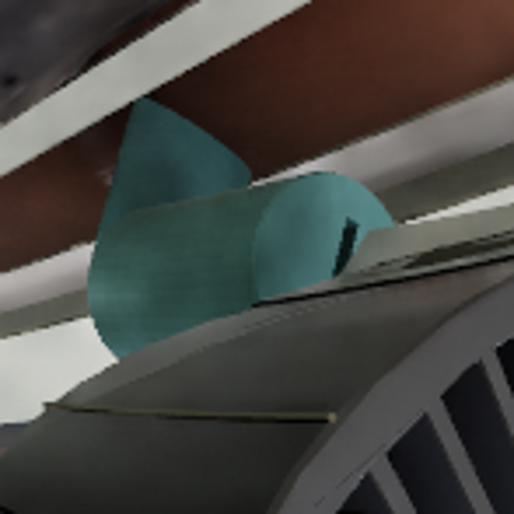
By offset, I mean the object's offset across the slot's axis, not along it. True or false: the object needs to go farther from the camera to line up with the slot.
True
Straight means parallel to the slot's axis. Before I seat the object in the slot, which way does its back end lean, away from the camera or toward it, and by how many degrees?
Toward the camera, by 6.8 degrees.
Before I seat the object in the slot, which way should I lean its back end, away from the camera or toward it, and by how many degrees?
Away from the camera, by 6.8 degrees.
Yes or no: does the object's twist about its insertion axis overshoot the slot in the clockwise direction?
Yes
